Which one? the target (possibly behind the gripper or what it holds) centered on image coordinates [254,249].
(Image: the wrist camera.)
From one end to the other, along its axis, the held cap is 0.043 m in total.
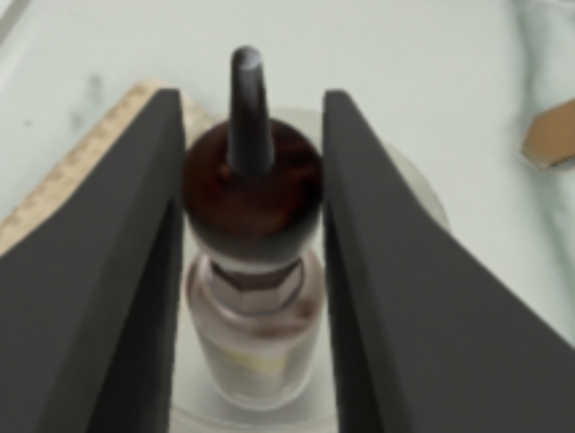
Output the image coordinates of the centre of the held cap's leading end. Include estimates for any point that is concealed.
(254, 216)
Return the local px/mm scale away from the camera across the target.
5.5
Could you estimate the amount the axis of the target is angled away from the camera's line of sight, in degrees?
23
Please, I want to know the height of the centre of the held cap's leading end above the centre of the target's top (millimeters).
10
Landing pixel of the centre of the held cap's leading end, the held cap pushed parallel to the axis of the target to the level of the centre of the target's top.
(255, 241)
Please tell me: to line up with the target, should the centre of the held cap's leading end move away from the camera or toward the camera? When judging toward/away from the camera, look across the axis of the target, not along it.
Toward
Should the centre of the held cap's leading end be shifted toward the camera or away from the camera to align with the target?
Toward
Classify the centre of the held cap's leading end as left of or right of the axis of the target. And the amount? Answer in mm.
0 mm
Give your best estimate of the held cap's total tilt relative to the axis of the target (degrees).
1
